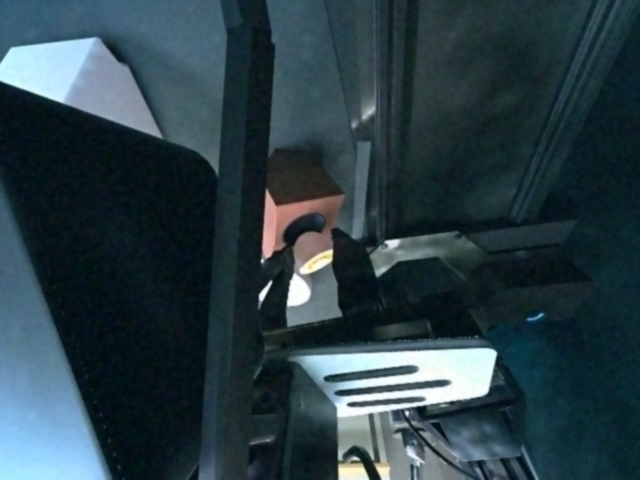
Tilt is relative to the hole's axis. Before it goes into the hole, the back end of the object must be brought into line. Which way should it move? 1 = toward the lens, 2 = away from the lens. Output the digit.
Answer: 1
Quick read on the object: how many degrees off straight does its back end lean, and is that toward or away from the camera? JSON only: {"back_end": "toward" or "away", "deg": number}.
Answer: {"back_end": "away", "deg": 9}
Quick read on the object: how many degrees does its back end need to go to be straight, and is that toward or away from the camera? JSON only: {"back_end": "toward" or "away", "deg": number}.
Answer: {"back_end": "toward", "deg": 9}
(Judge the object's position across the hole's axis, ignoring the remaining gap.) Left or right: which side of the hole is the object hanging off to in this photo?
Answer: left
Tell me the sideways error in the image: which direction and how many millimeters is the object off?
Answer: Left, 2.6 mm
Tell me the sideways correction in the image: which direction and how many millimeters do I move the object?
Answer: Right, 2.6 mm
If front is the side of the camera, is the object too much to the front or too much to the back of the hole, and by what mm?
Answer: Too much to the back, 4.1 mm.
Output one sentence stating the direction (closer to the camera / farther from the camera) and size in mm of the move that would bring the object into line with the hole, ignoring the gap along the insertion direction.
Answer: Move it 4.1 mm closer to the camera.
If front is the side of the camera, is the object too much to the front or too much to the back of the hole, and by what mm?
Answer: Too much to the back, 4.1 mm.
